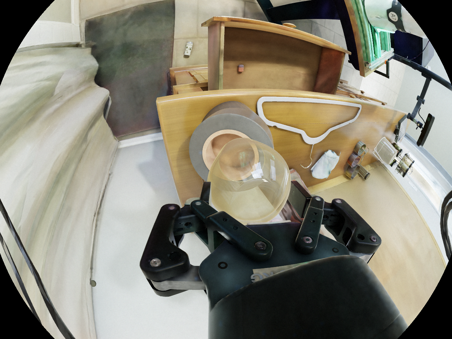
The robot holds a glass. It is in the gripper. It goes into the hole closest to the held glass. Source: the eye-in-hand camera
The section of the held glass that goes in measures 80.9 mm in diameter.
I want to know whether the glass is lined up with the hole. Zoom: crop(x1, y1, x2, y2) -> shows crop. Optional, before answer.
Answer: crop(170, 120, 320, 270)
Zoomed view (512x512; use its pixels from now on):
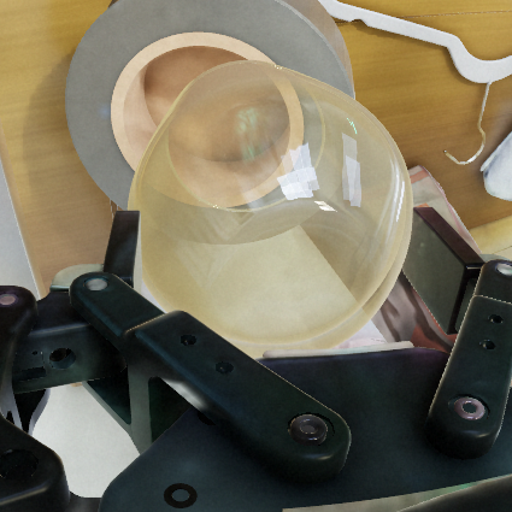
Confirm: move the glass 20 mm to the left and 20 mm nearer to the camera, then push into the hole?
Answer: Not yet. That move goes the wrong way. Swing the glass's back end 11.1° to the left and 12.0° further from the camera, pivoting on its leading end. Shift the glass 20 mm to the left and 20 mm further from the camera. Then guide it straight in.
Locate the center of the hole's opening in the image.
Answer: (204, 126)
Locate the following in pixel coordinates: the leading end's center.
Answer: (245, 139)
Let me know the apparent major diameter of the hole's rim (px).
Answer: 170
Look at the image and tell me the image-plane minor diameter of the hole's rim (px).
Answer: 148
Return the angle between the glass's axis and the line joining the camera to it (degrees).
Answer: 21.7
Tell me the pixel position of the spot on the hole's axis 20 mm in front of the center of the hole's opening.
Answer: (196, 146)
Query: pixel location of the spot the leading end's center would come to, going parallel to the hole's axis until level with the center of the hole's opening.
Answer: (255, 104)
